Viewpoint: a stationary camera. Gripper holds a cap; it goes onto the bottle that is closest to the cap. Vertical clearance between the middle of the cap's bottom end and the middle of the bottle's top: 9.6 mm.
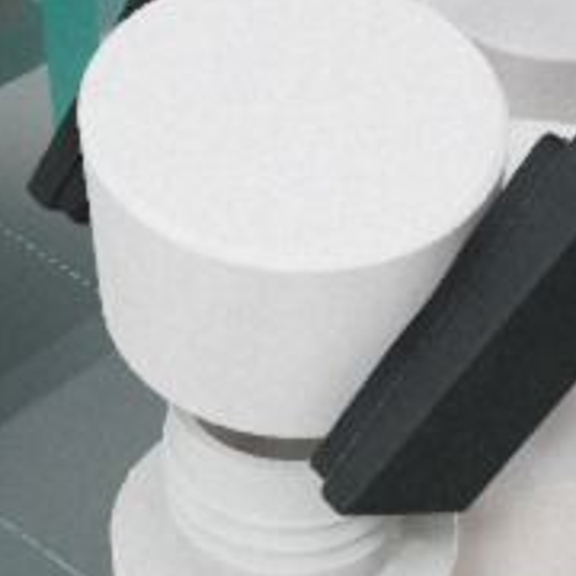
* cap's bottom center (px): (297, 286)
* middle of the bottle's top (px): (291, 381)
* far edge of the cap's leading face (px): (300, 149)
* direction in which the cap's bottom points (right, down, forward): [-0.16, 0.57, 0.80]
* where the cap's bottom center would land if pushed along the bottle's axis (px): (296, 350)

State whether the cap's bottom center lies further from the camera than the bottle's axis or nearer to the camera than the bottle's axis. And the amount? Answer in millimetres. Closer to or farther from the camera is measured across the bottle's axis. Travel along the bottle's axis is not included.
further, 5 mm

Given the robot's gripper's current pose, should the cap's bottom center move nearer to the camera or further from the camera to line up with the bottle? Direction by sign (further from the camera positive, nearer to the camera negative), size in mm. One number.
-5

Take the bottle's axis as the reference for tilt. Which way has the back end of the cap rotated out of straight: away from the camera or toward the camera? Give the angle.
Toward the camera, 8°
